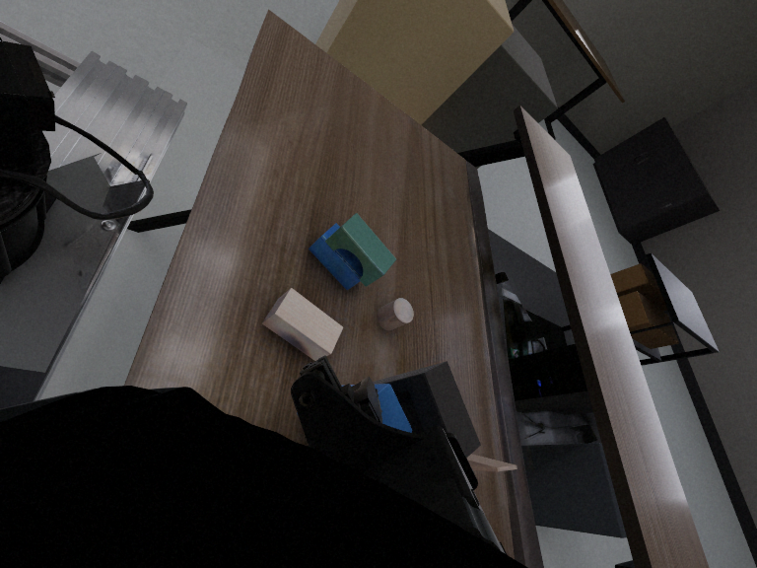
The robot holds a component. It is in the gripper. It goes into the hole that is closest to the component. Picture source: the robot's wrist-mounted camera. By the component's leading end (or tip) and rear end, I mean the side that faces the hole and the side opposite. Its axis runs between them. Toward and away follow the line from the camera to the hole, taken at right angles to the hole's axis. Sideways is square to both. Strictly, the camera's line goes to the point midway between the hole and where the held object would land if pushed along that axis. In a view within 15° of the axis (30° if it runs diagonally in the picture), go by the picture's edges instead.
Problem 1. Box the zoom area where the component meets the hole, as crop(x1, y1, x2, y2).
crop(290, 270, 500, 480)
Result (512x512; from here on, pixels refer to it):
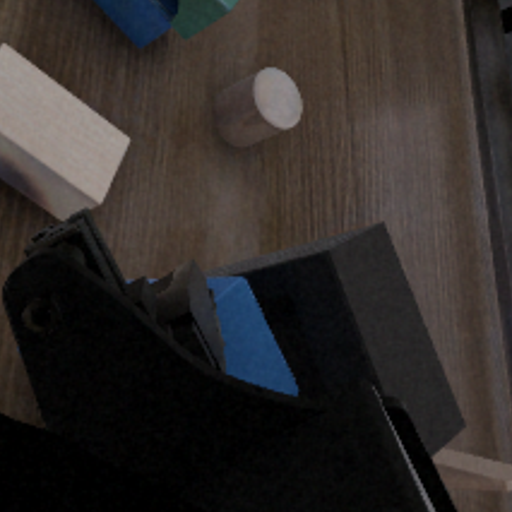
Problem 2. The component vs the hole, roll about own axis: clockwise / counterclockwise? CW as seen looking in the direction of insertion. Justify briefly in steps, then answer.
Across its leading end, its midline runs from [165, 276] to [217, 381]
Matched to the hole, that would run from [161, 277] to [221, 382]
So it's rolled about 7° clockwise
So: clockwise
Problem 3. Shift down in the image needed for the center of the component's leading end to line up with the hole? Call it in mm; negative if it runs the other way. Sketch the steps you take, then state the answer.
Leading end at [191, 329], hole at [230, 373]
Gap along the axis ≈ 11.9 mm
Pushed straight in, it lands at [225, 311]
Its miss has a component of 55.8 px up in the image
Scale that way ≈ 4.09 px/mm
Offset = 55.8 / 4.09 = 13.6 mm
So: 13.6
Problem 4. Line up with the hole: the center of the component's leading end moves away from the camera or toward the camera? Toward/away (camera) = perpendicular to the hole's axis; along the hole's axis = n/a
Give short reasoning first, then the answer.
Leading end at [191, 329], hole at [230, 373]
Gap along the axis ≈ 11.9 mm
Pushed straight in, it lands at [225, 311]
Its miss has a component of 23.4 px toward the camera
Scale that way ≈ 2.36 px/mm
Offset = 23.4 / 2.36 = 9.9 mm
So: away
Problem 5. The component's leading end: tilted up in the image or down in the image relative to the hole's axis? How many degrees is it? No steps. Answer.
up, 11°
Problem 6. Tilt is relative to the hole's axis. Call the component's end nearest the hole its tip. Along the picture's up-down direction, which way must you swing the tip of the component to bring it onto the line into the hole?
Downward
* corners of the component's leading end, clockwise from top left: [102, 279], [245, 274], [302, 392], [148, 373]
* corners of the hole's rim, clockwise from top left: [141, 326], [289, 293], [342, 433], [180, 438]
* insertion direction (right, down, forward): [0.72, -0.14, 0.68]
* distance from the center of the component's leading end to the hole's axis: 16.9 mm
